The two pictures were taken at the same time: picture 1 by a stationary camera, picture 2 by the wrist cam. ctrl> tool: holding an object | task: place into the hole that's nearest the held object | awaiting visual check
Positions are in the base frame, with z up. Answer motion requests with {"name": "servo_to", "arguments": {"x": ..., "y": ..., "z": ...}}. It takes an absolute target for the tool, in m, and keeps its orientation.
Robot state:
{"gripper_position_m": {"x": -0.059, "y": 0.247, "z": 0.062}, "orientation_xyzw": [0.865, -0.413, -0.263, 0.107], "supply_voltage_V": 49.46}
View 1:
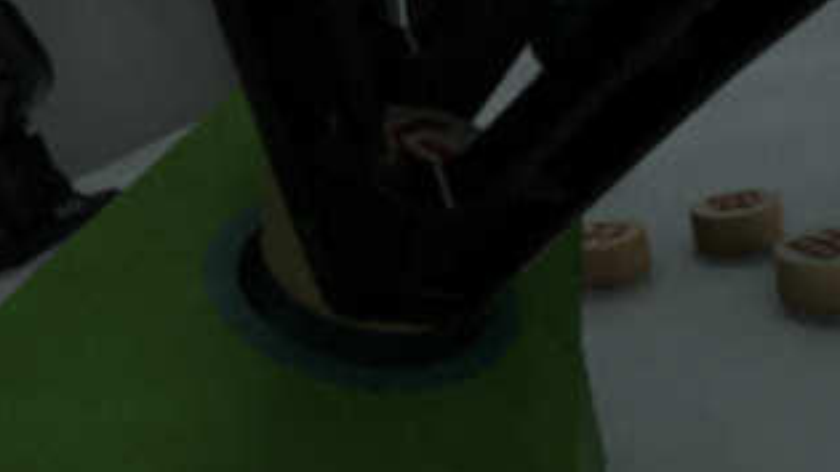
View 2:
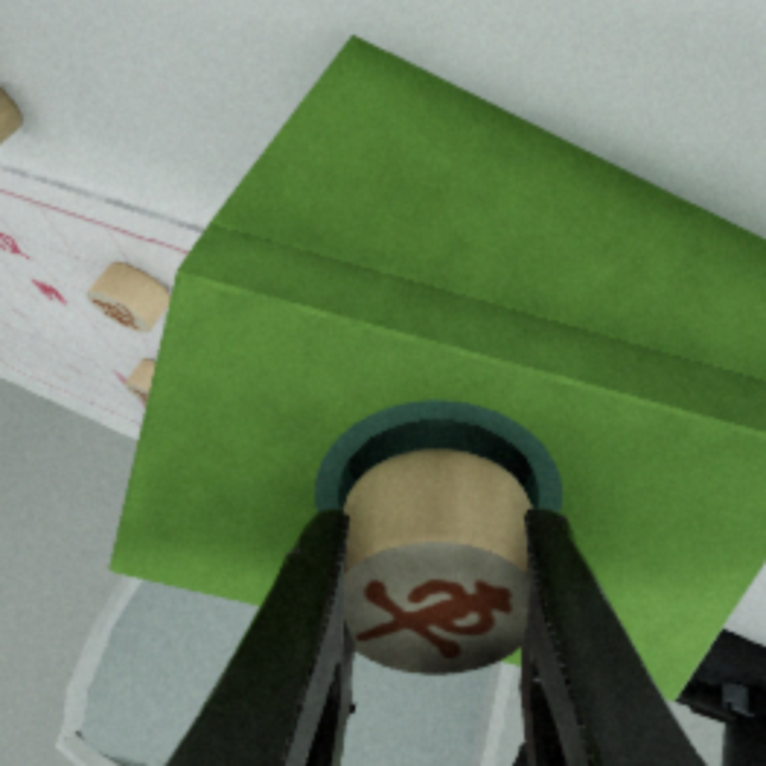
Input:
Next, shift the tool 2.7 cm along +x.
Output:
{"name": "servo_to", "arguments": {"x": -0.032, "y": 0.247, "z": 0.062}}

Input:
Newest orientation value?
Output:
[0.865, -0.413, -0.263, 0.107]
